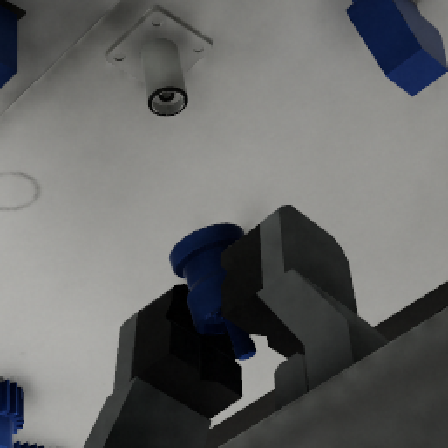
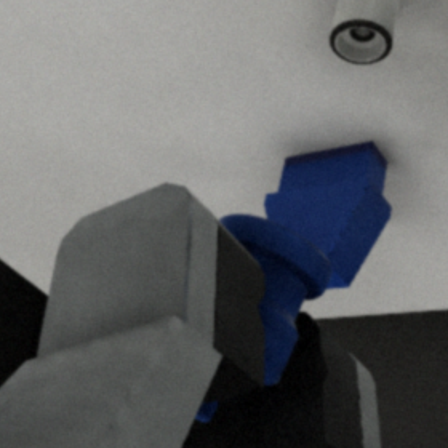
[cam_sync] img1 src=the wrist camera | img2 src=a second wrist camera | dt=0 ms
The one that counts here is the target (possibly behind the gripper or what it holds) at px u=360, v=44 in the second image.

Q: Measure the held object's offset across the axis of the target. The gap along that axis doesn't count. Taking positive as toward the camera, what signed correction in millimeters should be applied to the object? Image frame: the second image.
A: +2 mm

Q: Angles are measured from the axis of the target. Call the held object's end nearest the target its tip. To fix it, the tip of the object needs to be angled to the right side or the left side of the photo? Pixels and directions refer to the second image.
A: It needs to be angled to the left side.

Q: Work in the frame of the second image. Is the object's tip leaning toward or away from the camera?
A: It's leaning toward the camera.

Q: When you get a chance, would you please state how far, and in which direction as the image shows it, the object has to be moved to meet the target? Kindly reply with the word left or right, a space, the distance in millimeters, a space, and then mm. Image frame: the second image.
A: right 5 mm

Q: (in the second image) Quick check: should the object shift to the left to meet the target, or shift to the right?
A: It should shift to the right.
